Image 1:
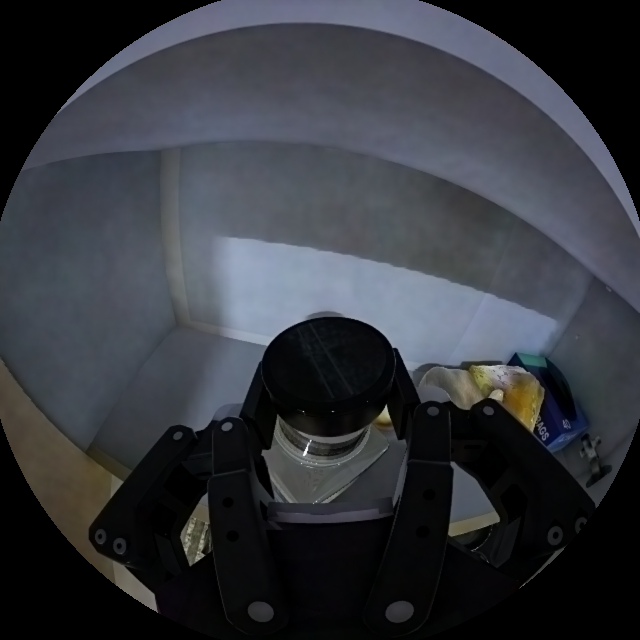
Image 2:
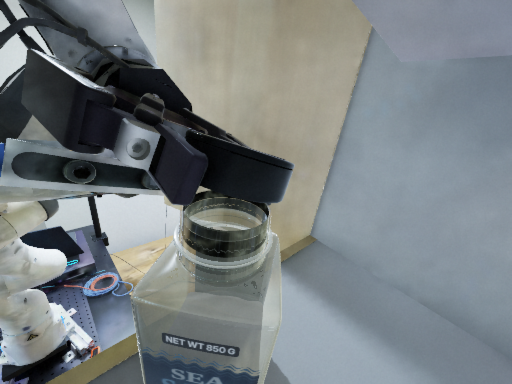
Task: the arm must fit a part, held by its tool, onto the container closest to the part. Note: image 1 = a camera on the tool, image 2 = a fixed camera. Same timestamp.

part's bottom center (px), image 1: (329, 384)
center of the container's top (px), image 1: (327, 402)
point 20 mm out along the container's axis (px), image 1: (335, 376)
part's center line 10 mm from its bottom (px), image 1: (328, 369)
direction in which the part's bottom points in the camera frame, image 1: [0.09, 0.82, 0.57]
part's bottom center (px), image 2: (232, 183)
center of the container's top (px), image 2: (227, 206)
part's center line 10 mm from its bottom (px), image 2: (238, 164)
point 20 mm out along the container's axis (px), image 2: (231, 171)
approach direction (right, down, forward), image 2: [-0.14, 0.91, 0.38]
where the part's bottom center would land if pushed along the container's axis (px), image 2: (230, 206)
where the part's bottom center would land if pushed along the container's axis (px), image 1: (324, 400)
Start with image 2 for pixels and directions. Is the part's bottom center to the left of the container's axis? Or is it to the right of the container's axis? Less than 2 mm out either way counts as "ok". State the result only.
ok
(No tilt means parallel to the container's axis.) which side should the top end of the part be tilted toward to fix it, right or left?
left
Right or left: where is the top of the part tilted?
right
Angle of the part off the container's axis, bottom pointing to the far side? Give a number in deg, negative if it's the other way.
-10
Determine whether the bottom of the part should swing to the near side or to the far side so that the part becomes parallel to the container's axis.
far side
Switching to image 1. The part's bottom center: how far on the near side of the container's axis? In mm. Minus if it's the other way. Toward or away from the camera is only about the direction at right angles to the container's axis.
-0.3
